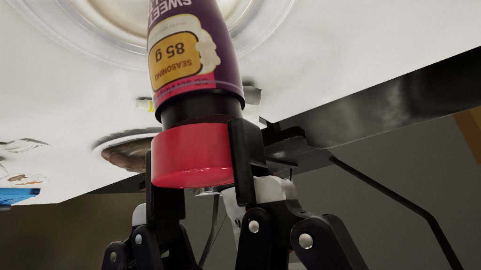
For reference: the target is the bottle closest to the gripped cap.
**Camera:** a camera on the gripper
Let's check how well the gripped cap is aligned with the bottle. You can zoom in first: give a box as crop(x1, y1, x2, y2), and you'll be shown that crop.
crop(140, 60, 300, 220)
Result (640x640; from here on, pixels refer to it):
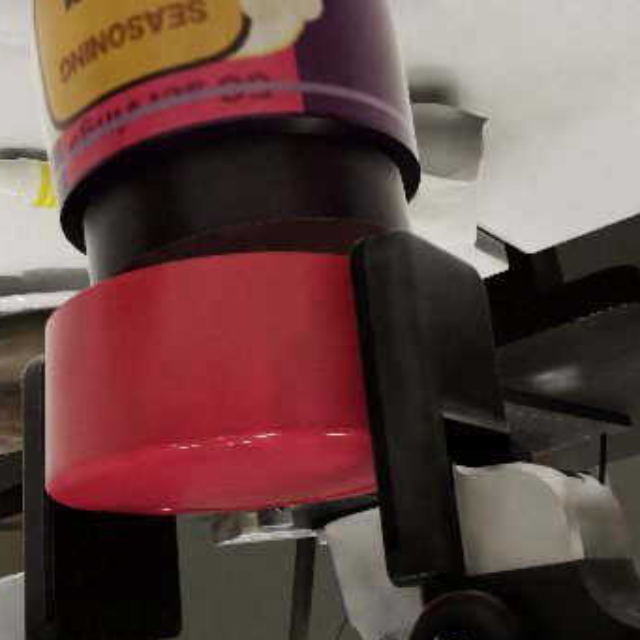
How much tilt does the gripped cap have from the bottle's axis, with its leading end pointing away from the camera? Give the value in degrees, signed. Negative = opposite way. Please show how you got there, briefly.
Leading end at x=249, y=324
20 mm back along its center line: x=260, y=479
If it were straight, that would be at x=275, y=478
The difference has a component of 0.3 px toward the camera
At about 1.3 px/mm, that's 0.3 / 1.3 = 0.2 mm
Its rear end leans asin(0.2 / 20) = 1° that way, so its leading end points away from the camera
Final answer: 1
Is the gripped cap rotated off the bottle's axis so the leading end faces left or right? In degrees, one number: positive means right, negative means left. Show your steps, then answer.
Leading end at x=249, y=324
20 mm back along its center line: x=260, y=479
If it were straight, that would be at x=275, y=478
The difference has a component of 14.5 px left
At about 8.27 px/mm, that's 14.5 / 8.27 = 1.8 mm
Its rear end leans asin(1.8 / 20) = 5° that way, so its leading end points right
Final answer: 5
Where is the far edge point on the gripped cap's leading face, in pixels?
x=259, y=375
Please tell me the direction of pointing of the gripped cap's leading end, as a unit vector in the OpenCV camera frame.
[-0.12, -0.94, 0.32]
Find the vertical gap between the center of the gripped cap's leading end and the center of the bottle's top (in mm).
4.7 mm
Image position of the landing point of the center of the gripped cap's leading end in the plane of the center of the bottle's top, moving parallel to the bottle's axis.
x=244, y=291
